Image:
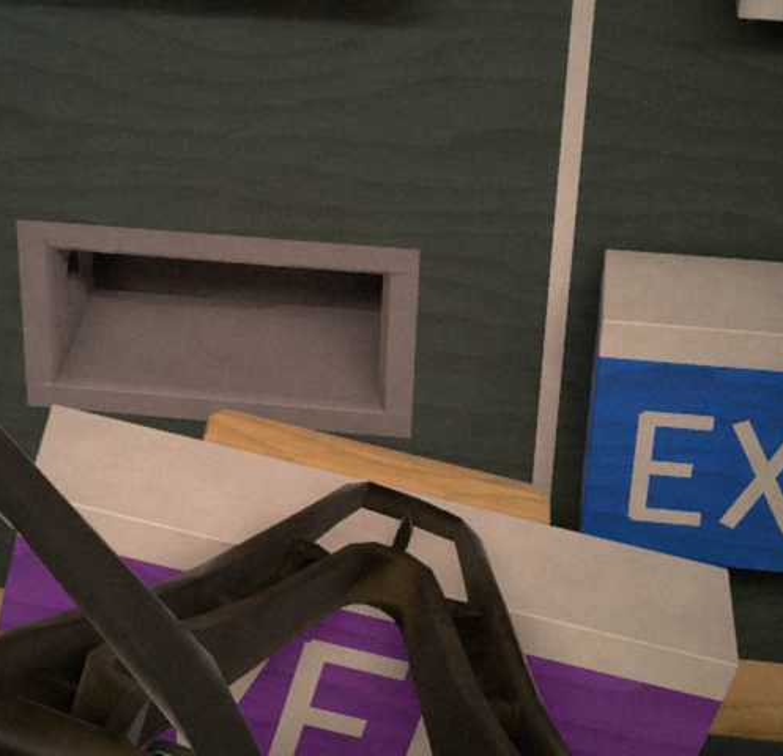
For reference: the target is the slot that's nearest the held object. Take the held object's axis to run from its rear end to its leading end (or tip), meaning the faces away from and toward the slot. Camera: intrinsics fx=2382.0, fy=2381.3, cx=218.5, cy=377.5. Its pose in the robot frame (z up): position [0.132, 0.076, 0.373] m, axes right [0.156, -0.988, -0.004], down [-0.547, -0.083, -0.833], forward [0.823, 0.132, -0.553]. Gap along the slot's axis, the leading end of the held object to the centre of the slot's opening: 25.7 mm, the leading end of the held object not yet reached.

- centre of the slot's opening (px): [216, 330]
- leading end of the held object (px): [362, 496]
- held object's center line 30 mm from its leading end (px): [346, 664]
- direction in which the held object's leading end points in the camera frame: [0.10, -0.55, 0.83]
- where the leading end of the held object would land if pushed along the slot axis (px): [384, 374]
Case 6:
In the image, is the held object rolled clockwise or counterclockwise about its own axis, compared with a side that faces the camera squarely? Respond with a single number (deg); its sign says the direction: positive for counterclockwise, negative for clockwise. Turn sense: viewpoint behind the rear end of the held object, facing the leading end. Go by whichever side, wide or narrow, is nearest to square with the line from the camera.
-10
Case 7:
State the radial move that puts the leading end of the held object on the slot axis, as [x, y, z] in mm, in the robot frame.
[-0.1, 21.3, 4.6]
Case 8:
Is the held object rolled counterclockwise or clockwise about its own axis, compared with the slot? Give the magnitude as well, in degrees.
clockwise, 13°
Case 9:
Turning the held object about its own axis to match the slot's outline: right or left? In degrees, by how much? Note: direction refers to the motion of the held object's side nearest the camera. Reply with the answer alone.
left, 13°
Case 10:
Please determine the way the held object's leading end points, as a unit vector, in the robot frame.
[1.00, 0.05, 0.00]
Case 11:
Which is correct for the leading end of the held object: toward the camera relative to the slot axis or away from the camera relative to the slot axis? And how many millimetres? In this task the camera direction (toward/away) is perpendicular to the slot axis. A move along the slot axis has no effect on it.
away, 1 mm
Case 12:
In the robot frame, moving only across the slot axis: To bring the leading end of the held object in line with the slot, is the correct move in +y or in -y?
+y
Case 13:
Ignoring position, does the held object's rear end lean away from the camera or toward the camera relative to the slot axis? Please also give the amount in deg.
toward, 1°
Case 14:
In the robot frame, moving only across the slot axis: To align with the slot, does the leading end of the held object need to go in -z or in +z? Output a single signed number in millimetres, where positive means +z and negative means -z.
+5
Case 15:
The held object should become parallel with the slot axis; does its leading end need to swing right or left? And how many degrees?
right, 3°
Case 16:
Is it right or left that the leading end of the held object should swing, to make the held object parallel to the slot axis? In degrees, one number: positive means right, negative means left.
+3
